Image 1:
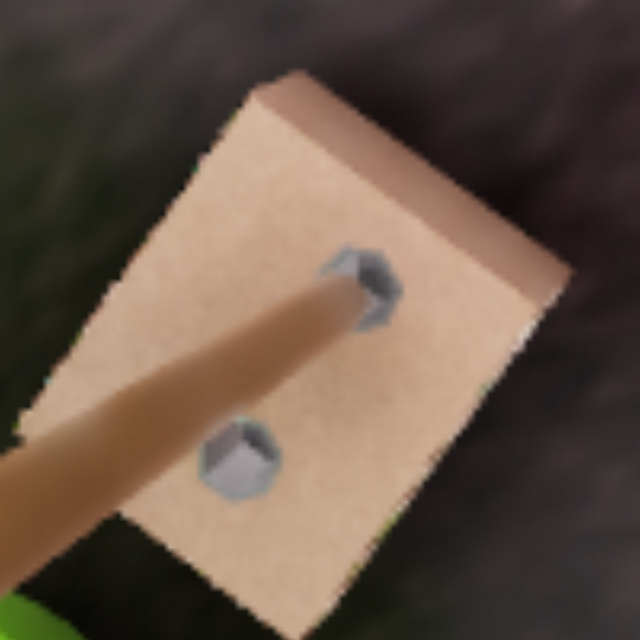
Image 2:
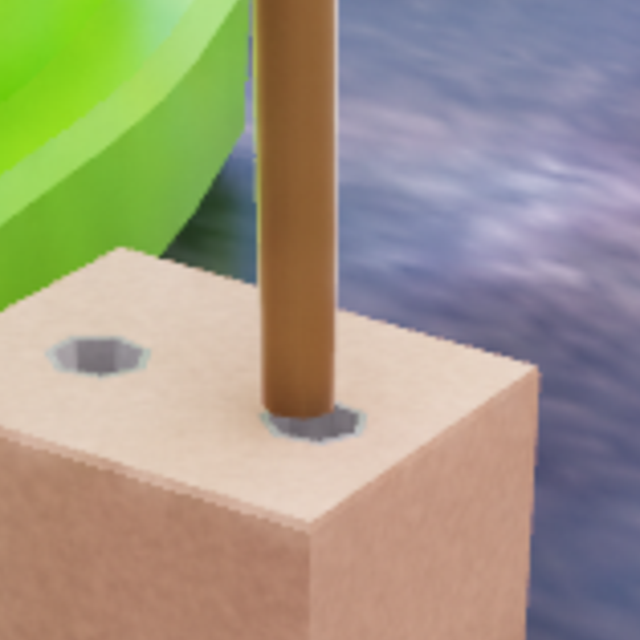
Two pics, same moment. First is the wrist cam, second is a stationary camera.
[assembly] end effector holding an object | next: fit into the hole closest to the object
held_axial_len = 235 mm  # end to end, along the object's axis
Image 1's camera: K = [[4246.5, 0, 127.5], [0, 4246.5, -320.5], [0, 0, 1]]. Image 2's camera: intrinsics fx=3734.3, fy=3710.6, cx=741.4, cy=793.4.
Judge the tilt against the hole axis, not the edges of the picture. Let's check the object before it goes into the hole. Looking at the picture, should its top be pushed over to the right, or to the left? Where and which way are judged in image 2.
Right
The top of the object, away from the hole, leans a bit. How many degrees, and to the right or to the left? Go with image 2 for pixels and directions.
1.6° to the left
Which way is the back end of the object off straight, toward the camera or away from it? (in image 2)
Away from the camera, by 3.6°.
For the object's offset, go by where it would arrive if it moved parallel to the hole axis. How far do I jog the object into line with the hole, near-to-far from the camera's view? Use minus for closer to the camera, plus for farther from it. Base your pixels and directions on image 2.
-1 mm
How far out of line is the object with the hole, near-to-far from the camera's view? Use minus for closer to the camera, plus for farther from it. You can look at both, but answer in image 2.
+1 mm
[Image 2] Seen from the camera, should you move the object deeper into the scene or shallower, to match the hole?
Shallower
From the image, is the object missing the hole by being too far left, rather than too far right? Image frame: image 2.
Yes
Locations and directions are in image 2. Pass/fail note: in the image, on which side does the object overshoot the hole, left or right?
Left
